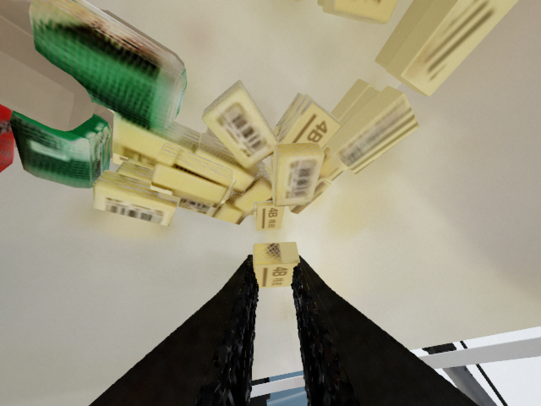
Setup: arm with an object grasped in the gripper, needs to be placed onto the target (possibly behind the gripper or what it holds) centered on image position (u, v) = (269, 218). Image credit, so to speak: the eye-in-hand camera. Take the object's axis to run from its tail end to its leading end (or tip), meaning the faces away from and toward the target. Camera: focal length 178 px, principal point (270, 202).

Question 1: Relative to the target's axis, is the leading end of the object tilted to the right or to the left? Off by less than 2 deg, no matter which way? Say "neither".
Right
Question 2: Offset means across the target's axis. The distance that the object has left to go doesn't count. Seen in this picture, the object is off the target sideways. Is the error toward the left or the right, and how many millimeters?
Toward the left, 2.1 mm
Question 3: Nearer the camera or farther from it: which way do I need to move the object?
Farther from it.
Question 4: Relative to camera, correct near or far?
Far
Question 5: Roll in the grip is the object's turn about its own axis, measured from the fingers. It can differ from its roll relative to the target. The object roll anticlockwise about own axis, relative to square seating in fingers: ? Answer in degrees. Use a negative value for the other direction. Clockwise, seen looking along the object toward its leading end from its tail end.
-5
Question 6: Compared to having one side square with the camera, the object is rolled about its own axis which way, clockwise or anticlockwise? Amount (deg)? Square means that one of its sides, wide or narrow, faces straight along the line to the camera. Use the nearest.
6 deg clockwise
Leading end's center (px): (272, 256)
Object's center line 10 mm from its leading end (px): (274, 275)
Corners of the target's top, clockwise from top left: (256, 205), (285, 203), (281, 229), (256, 231)
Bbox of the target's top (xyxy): [256, 203, 285, 231]
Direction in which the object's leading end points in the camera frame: [-0.08, -0.73, 0.68]
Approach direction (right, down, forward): [-0.13, -0.72, 0.68]
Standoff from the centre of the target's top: 29.6 mm
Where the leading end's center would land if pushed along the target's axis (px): (266, 215)
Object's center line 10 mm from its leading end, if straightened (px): (275, 275)
